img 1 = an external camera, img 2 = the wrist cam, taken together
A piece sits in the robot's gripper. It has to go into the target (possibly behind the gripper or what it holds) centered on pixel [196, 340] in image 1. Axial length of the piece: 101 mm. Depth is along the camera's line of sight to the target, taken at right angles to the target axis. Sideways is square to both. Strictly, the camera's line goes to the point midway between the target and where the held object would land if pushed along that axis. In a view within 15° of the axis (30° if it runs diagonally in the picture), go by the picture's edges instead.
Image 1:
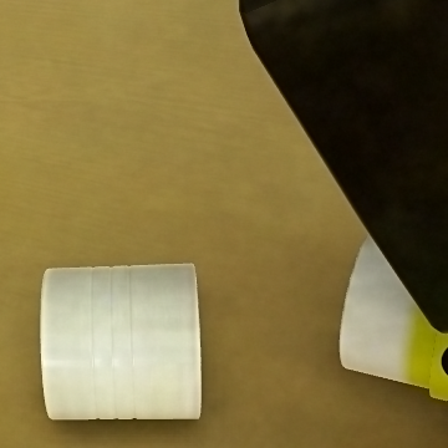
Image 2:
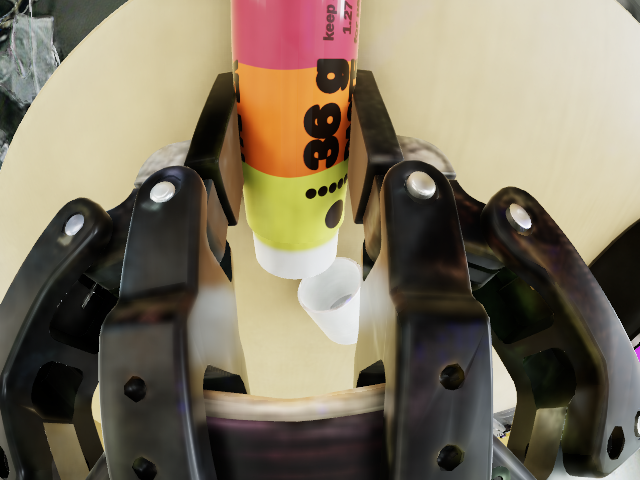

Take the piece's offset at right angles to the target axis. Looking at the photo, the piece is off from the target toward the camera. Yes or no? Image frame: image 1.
Yes

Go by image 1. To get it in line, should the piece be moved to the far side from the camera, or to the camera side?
To the far side from the camera, 4.9 mm.

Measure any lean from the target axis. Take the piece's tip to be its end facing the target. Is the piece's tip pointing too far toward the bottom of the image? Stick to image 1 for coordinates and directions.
No

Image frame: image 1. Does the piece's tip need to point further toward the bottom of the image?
Yes

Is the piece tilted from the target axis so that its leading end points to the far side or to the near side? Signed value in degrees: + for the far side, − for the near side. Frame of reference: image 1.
22

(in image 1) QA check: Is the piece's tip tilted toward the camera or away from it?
The tip is tilted 22° away from the camera.
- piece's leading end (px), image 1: (361, 296)
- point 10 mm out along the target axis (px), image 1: (250, 339)
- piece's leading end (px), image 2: (296, 250)
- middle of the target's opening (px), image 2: (328, 283)
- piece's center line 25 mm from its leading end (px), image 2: (294, 183)
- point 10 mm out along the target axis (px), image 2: (318, 268)
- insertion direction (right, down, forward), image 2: [0.41, 0.69, 0.59]
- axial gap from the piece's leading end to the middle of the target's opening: 29.0 mm
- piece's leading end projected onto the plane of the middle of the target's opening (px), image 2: (330, 299)
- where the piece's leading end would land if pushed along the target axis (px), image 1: (196, 300)
